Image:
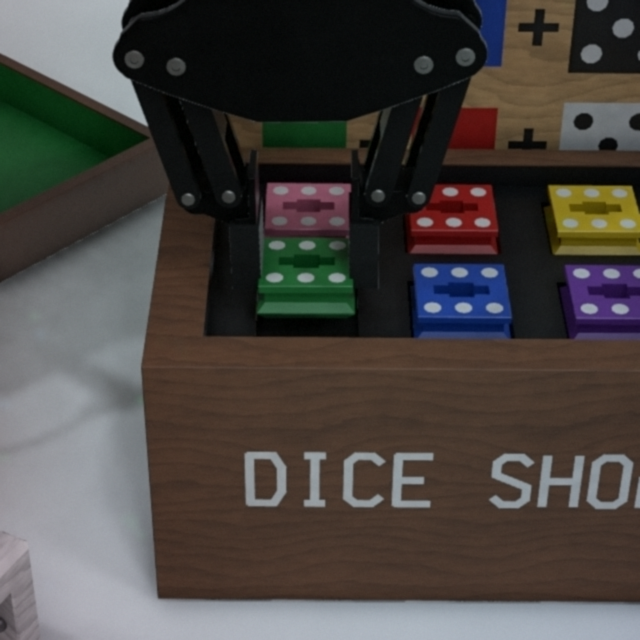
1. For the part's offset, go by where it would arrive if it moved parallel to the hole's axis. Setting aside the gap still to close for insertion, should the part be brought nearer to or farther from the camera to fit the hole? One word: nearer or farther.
nearer

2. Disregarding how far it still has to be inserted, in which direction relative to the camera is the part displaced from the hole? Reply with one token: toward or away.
away

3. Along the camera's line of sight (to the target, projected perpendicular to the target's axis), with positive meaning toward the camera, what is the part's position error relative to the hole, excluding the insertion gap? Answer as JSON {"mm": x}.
{"mm": -0.9}

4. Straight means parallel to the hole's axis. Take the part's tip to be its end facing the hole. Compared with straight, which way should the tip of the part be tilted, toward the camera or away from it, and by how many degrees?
Away from the camera, 3°
